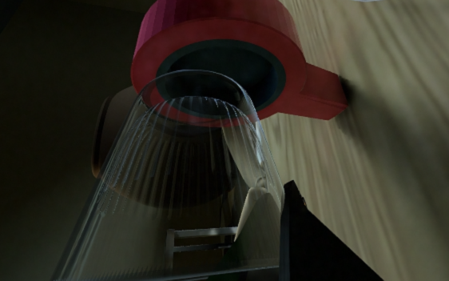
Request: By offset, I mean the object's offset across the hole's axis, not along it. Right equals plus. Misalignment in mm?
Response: -15 mm

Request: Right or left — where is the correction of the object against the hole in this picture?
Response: Right

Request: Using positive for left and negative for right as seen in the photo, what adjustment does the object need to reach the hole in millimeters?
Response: -15 mm

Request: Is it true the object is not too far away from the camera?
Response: Yes
